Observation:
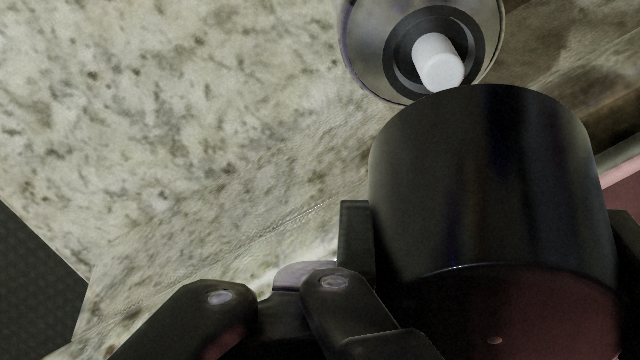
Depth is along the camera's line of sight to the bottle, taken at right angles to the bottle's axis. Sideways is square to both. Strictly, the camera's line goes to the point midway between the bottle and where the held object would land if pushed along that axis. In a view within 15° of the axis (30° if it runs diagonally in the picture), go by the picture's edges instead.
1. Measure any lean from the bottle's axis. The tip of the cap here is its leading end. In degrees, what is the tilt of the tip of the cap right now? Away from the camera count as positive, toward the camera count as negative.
-11°

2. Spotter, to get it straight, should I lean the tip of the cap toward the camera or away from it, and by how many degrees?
Away from the camera, 11°

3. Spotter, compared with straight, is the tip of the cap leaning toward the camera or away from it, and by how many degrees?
Toward the camera, 11°

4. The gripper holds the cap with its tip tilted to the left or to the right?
The tip is tilted to the right.

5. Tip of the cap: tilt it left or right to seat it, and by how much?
Left by 14°

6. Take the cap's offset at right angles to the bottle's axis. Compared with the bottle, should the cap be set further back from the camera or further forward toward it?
Further forward

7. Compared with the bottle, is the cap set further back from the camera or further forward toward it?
Further back

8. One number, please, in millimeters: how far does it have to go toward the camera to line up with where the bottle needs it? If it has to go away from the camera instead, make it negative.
+8 mm
